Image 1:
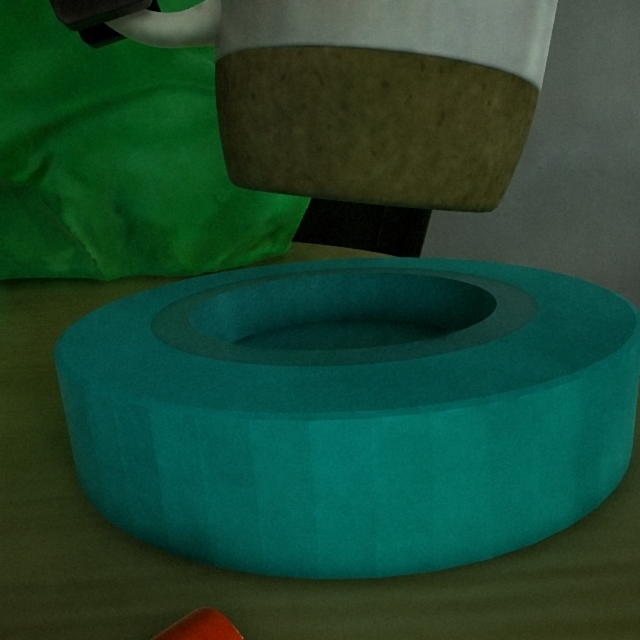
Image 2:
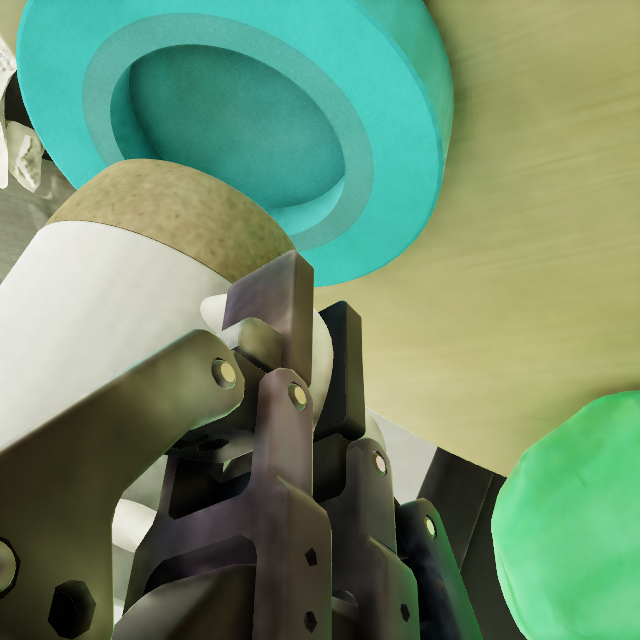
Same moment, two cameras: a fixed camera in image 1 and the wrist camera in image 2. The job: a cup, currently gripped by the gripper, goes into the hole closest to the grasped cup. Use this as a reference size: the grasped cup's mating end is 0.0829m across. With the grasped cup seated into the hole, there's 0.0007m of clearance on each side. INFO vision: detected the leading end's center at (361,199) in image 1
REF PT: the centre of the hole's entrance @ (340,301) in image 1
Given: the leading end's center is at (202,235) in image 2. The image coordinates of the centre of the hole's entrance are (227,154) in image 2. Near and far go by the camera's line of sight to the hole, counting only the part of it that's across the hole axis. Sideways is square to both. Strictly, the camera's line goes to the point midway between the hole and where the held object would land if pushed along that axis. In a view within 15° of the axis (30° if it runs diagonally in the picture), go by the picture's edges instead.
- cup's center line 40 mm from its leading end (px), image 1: (378,48)
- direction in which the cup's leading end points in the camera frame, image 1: [-0.10, 0.97, 0.24]
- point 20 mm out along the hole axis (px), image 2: (208,195)
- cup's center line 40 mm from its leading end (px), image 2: (148,333)
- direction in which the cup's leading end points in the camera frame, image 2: [0.34, -0.83, 0.44]
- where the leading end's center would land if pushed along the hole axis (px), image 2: (226,180)
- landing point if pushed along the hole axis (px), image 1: (364,292)

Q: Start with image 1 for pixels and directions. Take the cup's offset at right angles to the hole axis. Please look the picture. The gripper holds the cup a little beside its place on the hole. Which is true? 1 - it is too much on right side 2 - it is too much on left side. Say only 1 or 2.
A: 1

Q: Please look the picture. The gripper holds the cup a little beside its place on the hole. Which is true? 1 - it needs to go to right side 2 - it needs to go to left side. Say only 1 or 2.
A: 2

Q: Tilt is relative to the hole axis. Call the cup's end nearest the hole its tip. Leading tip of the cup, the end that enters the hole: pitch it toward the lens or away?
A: Away

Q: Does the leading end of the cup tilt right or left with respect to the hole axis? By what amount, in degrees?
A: left, 8.8°

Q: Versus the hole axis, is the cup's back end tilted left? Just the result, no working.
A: no

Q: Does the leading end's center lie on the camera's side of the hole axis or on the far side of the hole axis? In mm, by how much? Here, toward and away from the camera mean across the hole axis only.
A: far side, 10 mm

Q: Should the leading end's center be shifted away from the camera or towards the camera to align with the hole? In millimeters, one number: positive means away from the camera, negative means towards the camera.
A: -10

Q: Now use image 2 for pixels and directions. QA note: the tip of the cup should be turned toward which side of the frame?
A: Left

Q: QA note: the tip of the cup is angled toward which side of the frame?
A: Right
